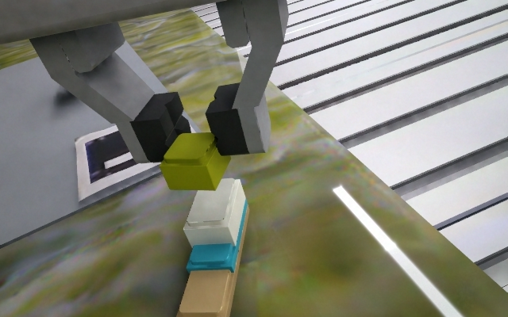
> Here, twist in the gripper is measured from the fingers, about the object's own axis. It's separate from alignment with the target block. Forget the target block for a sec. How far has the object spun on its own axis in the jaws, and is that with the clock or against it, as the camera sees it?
7 degrees with the clock
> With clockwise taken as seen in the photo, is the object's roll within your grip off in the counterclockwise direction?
No
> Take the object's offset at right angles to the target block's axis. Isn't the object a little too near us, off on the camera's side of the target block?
Yes
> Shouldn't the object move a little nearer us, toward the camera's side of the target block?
No
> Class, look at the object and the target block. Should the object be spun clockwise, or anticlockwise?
anticlockwise
